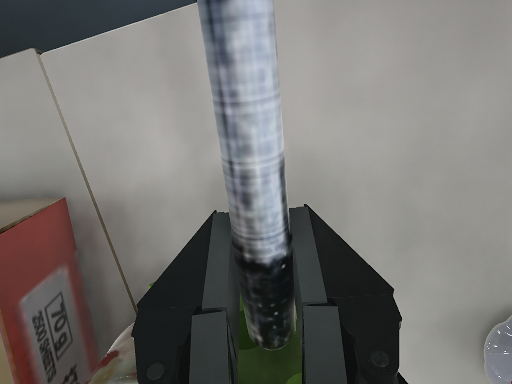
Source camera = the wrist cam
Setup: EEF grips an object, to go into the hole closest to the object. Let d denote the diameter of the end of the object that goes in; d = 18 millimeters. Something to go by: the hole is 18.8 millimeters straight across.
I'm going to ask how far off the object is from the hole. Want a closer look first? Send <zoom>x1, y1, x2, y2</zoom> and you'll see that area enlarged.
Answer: <zoom>160, 114, 430, 384</zoom>
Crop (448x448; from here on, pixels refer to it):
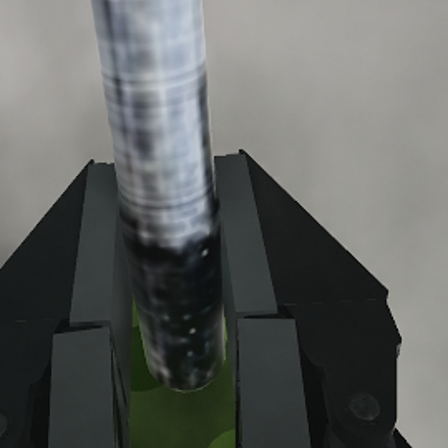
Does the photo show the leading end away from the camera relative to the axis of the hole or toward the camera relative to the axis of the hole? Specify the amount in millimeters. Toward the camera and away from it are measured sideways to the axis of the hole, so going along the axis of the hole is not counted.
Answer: 7.6 mm toward
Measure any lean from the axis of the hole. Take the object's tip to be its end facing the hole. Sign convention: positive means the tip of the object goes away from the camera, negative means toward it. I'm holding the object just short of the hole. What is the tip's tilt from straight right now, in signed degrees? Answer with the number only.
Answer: -2
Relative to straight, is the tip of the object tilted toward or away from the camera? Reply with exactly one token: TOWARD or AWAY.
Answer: TOWARD
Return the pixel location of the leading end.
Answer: (186, 366)
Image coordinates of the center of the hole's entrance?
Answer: (143, 356)
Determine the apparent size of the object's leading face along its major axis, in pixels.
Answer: 69
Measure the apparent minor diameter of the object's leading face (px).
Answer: 55
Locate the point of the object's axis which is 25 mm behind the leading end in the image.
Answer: (176, 275)
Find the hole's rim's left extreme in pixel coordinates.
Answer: (101, 363)
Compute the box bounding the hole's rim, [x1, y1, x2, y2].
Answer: [102, 325, 184, 391]
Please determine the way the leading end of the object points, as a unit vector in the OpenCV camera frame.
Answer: [0.10, 0.89, 0.44]
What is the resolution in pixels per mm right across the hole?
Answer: 4.4
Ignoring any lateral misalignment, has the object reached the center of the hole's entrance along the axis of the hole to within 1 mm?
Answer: No
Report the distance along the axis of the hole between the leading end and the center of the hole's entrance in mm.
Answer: 3.0 mm
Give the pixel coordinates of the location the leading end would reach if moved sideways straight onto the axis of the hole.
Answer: (141, 346)
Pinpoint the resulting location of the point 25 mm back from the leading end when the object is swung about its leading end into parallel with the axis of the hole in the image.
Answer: (175, 277)
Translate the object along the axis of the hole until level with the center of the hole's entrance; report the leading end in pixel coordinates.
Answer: (188, 376)
